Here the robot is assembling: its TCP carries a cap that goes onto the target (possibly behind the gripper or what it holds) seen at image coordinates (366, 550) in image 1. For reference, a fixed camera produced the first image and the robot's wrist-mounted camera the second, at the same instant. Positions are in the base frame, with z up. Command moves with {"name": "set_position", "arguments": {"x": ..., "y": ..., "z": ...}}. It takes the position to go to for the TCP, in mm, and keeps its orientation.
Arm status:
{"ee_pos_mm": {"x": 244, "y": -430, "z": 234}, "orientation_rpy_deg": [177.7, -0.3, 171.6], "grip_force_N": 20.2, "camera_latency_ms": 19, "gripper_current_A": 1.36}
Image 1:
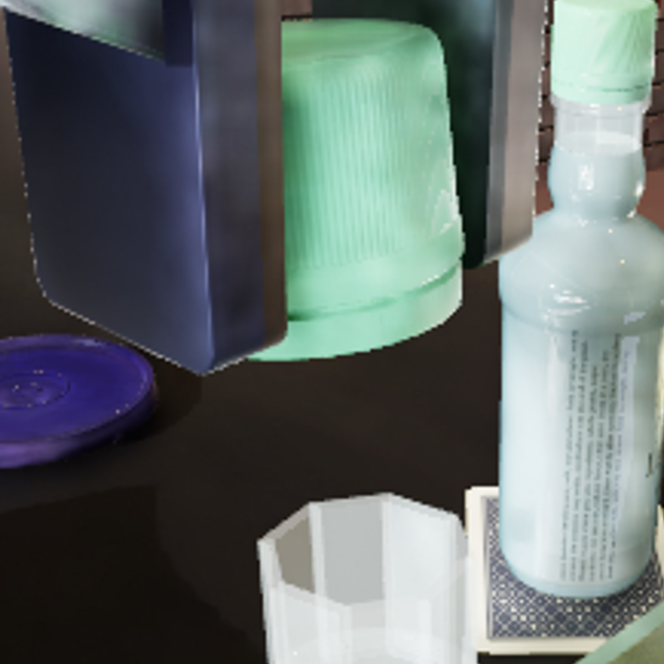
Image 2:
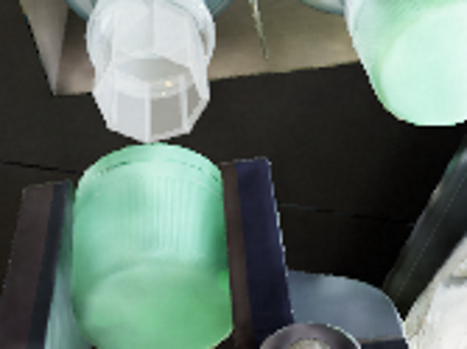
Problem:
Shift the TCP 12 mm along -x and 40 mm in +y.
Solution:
{"name": "set_position", "arguments": {"x": 232, "y": -390, "z": 234}}

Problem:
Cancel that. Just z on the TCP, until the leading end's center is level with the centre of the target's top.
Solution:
{"name": "set_position", "arguments": {"x": 244, "y": -430, "z": 212}}
